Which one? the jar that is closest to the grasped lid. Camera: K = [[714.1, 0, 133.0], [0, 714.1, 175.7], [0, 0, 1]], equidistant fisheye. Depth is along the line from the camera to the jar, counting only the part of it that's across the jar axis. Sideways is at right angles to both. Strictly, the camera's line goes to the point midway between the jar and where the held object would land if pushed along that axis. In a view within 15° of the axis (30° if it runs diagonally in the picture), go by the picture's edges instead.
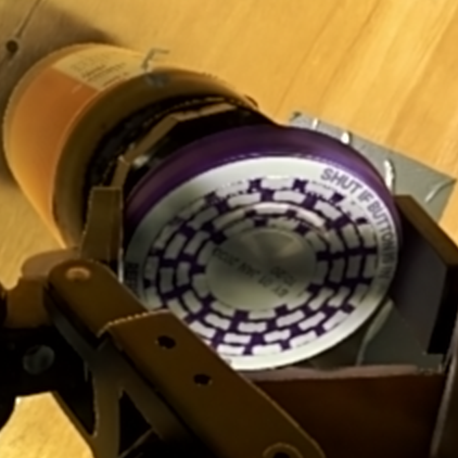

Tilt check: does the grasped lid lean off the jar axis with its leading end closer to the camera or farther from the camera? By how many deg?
4 degrees farther

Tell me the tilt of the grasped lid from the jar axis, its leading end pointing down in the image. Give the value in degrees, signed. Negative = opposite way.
-26
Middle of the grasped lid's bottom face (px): (256, 250)
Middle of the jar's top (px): (221, 225)
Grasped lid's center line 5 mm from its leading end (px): (259, 264)
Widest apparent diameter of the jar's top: 234 px
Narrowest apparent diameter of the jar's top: 197 px
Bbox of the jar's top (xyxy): [109, 109, 318, 332]
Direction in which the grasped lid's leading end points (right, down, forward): [-0.01, -0.55, 0.83]
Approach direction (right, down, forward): [-0.33, -0.25, 0.91]
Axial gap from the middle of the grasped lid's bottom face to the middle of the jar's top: 19.1 mm
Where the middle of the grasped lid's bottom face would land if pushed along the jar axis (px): (220, 224)
